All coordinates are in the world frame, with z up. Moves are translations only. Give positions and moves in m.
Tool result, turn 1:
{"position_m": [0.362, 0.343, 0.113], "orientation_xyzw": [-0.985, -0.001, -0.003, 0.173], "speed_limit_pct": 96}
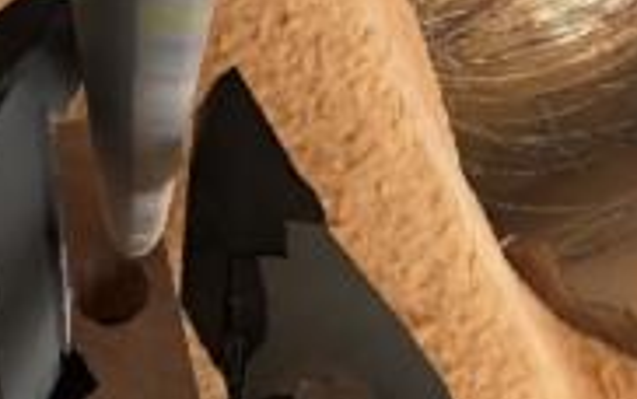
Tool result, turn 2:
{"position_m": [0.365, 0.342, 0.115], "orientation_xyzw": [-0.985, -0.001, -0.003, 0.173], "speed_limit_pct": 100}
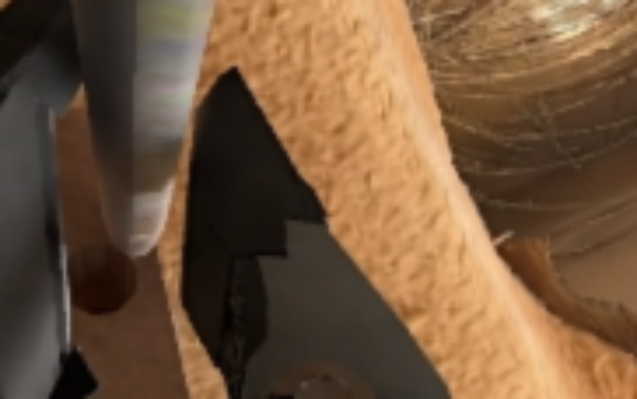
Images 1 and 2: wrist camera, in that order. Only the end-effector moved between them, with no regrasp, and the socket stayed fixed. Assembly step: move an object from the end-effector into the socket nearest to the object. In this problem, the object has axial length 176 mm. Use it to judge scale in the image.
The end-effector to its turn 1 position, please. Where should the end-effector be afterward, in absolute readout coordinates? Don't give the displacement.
[0.362, 0.343, 0.113]
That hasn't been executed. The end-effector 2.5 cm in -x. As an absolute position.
[0.340, 0.342, 0.115]
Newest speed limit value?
100%
